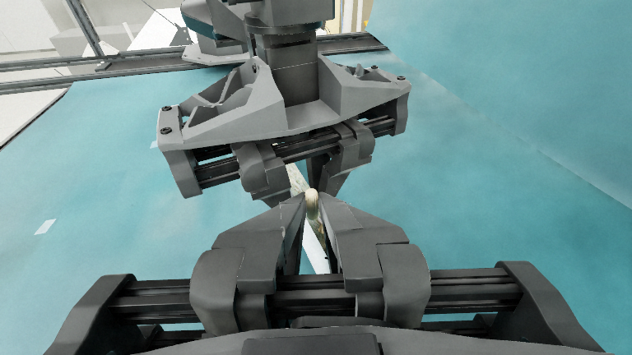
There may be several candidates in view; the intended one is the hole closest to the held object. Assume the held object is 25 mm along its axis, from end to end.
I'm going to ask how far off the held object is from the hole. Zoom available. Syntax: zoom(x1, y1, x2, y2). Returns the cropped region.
zoom(260, 160, 360, 260)
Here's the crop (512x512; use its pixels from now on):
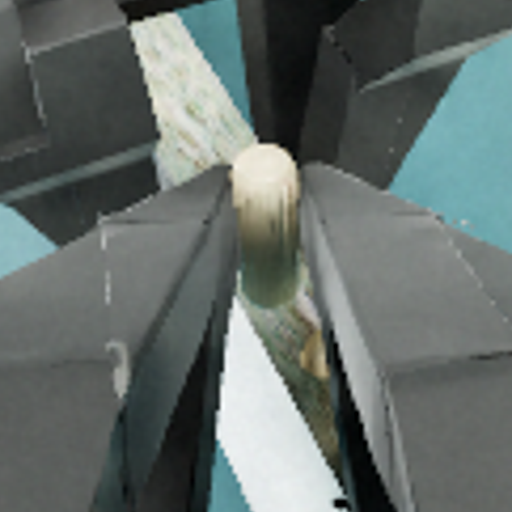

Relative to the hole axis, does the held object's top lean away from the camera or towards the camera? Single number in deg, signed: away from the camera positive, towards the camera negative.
-1

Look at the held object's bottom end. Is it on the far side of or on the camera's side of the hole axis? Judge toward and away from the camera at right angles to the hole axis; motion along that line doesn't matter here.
Far side

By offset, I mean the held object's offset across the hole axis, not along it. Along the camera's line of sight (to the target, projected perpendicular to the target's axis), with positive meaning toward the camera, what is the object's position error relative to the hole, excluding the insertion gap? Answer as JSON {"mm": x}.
{"mm": -2.4}
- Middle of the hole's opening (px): [330, 352]
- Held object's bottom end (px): [270, 292]
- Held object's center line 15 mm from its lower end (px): [266, 215]
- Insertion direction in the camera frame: [0.02, 0.75, 0.66]
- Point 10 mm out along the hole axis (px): [330, 305]
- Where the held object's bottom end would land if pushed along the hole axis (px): [272, 339]
